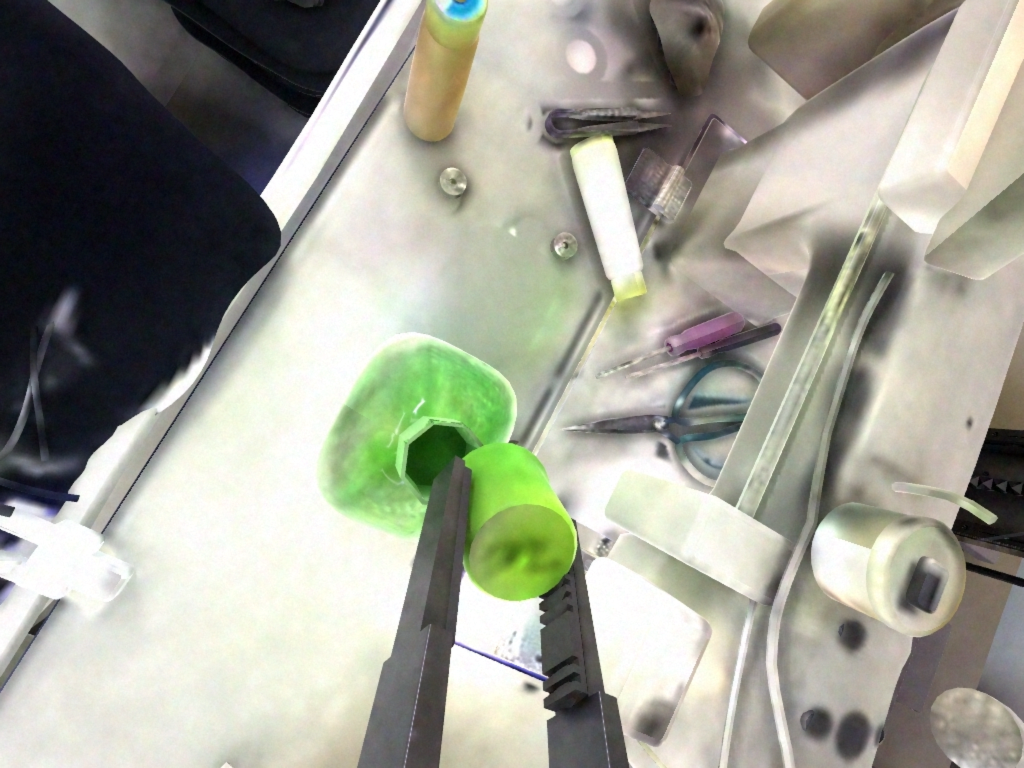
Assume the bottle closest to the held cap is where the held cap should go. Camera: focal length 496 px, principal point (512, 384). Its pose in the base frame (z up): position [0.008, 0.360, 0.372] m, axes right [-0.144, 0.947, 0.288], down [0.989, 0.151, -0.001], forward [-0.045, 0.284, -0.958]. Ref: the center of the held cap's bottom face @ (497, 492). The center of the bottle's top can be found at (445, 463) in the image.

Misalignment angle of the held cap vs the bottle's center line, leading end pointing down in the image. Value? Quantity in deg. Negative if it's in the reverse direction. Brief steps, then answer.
Leading end at (497, 492)
30 mm back along its center line: (519, 539)
If it were straight, that would be at (524, 515)
The difference has a component of 25.4 px down in the image
At about 3.53 px/mm, that's 25.4 / 3.53 = 7.2 mm
Its rear end leans asin(7.2 / 30) = 14° that way, so its leading end points up in the image
Answer: -14
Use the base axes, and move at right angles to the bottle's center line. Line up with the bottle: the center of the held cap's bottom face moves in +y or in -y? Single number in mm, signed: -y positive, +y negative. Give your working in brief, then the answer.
Move right ≈ -16.8 mm, along [-0.15, 0.99, 0.00]
Move down in the image ≈ -9.8 mm, along [0.99, 0.15, 0.00]
y: -16.8 × 0.99 + -9.8 × 0.15 = -18.1 mm
Answer: 18.1
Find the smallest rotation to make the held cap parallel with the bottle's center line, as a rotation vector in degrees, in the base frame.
[0, -14, 0]
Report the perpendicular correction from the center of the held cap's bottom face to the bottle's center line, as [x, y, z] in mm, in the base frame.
[-7.2, -18.0, 0.0]
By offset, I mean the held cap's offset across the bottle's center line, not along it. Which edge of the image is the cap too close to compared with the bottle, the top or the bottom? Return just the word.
bottom
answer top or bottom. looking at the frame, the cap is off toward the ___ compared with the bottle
bottom
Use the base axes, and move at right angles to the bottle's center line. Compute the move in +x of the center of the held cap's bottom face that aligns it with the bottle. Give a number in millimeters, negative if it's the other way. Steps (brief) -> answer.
Move right ≈ -16.8 mm, along [-0.15, 0.99, 0.00]
Move down in the image ≈ -9.8 mm, along [0.99, 0.15, 0.00]
x: -16.8 × -0.15 + -9.8 × 0.99 = -7.2 mm
Answer: -7.2
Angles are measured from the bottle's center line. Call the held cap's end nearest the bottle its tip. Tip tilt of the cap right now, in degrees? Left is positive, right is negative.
-2°
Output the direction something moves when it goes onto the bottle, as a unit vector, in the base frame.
[0.00, 0.00, -1.00]
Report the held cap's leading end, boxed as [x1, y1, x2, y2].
[442, 441, 548, 541]
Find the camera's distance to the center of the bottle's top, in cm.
17.4 cm
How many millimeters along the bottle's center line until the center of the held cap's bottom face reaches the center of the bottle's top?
Unclear from nearly end-on: roughly 0 to 10 mm. A look from the side would help.
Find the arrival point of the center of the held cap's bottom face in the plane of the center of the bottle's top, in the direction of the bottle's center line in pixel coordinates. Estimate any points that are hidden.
(492, 489)
